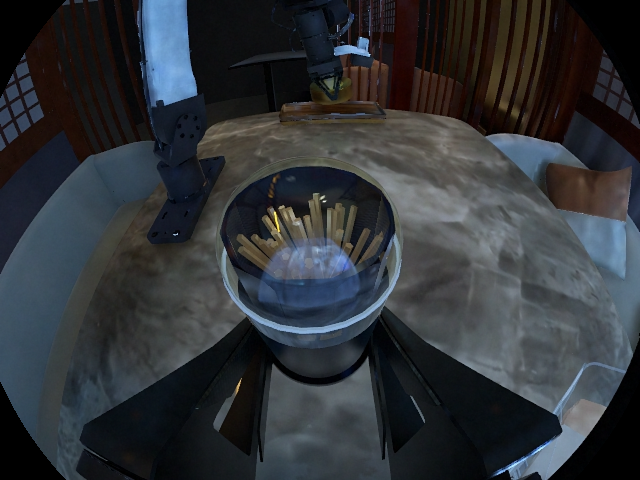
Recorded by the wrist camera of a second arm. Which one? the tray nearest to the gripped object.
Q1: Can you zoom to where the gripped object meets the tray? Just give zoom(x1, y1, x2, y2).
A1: zoom(260, 30, 460, 230)
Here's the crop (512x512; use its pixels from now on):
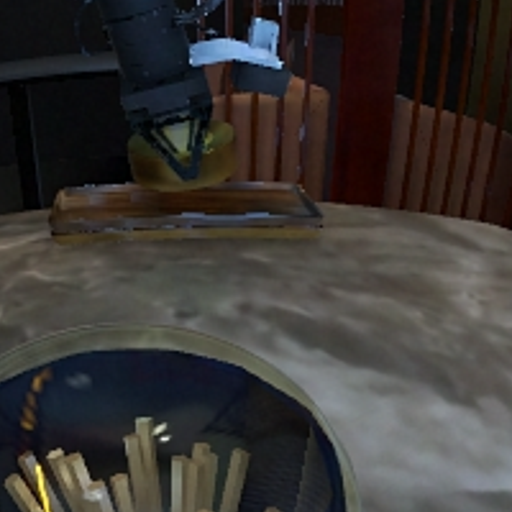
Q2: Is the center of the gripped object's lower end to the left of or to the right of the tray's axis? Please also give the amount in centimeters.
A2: Can't tell exactly from this view: somewhere between 0.10 cm left and 1.00 cm right. I'd look again from closer, or from another side.
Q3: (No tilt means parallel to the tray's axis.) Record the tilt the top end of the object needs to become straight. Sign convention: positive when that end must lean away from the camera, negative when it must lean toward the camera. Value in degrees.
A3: 11.3°
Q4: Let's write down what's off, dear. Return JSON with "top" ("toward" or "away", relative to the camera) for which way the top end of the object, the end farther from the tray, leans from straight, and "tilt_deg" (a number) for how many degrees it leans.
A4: {"top": "toward", "tilt_deg": 11.3}
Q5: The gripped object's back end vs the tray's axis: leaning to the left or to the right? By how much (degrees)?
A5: 7.7° left
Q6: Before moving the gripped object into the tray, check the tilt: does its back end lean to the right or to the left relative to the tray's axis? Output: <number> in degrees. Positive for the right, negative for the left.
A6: -7.7
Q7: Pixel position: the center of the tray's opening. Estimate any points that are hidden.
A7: x=183, y=196
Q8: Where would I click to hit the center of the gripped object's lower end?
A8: x=185, y=167
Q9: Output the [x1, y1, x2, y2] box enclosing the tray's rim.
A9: [50, 183, 321, 221]
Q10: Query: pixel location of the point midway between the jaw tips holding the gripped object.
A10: x=189, y=170
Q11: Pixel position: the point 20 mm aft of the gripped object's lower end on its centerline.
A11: x=182, y=149
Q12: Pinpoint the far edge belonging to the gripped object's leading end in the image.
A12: x=184, y=147
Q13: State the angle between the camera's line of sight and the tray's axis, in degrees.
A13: 73.3
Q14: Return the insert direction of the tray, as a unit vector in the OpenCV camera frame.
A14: [0.03, 0.66, 0.75]
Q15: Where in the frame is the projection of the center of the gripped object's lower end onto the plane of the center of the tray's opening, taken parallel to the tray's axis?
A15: x=186, y=195
